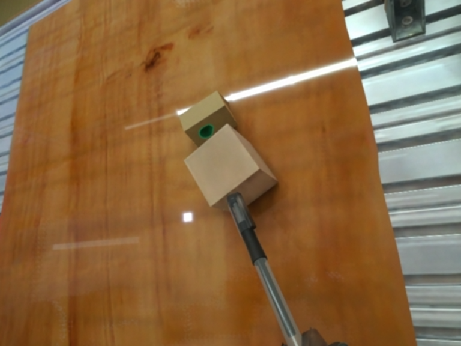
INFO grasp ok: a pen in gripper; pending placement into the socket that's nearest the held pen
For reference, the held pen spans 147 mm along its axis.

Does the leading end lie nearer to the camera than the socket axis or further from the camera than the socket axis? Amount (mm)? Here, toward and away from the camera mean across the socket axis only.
further, 0.4 mm
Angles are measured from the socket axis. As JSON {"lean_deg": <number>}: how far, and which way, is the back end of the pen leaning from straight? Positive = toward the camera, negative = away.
{"lean_deg": 2}
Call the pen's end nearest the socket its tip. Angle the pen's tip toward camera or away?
toward
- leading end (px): x=233, y=196
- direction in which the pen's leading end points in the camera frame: [-0.30, -0.63, 0.72]
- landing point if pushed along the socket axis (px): x=206, y=131
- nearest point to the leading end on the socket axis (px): x=233, y=196
